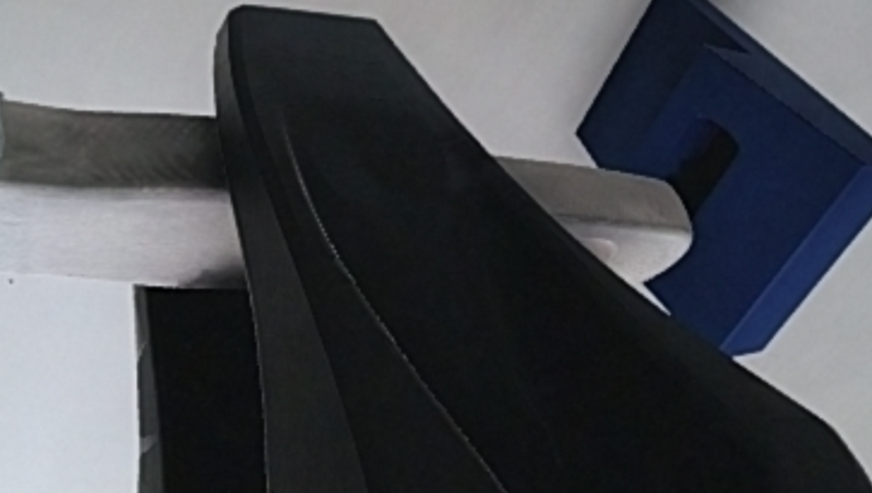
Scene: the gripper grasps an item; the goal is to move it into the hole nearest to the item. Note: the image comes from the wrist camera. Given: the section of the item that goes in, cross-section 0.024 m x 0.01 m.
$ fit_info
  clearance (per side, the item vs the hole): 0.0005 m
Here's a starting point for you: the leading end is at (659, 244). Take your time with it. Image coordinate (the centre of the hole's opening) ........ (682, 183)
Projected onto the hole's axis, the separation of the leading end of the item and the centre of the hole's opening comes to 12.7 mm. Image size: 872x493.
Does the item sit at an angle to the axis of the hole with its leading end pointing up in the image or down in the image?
down

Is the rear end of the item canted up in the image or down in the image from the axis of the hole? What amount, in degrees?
up, 5°

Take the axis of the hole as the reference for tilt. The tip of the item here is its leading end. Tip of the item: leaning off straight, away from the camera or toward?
Toward

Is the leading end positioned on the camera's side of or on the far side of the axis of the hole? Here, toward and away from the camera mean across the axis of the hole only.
camera's side

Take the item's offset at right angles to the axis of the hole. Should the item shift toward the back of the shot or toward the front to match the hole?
Toward the back

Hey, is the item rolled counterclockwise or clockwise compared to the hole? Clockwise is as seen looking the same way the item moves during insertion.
clockwise

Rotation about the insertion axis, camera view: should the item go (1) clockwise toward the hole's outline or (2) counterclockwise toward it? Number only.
2

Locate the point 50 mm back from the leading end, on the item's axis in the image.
(412, 221)

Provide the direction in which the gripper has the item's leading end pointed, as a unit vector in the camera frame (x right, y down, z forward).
[0.81, 0.11, 0.58]

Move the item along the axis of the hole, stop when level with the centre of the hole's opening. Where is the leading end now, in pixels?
(702, 242)

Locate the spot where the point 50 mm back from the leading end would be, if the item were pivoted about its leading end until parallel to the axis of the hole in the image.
(424, 253)
